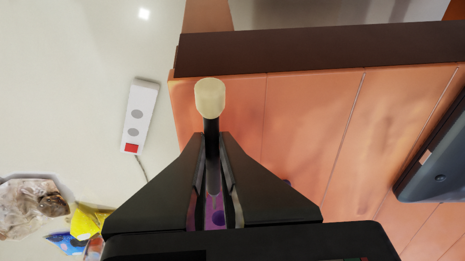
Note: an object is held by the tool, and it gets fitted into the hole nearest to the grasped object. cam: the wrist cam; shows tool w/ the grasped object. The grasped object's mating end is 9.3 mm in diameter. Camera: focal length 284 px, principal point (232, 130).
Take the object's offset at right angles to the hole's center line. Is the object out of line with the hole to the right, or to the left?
left
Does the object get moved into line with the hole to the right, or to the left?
right
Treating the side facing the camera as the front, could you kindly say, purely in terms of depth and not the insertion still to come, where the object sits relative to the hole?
In front of it
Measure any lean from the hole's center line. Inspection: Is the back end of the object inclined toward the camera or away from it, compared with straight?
The back end is inclined 8° toward the camera.
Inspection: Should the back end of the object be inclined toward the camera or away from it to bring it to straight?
The back end should be inclined 8° away from the camera.
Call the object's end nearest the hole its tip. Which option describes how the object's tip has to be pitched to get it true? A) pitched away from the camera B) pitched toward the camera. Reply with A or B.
B
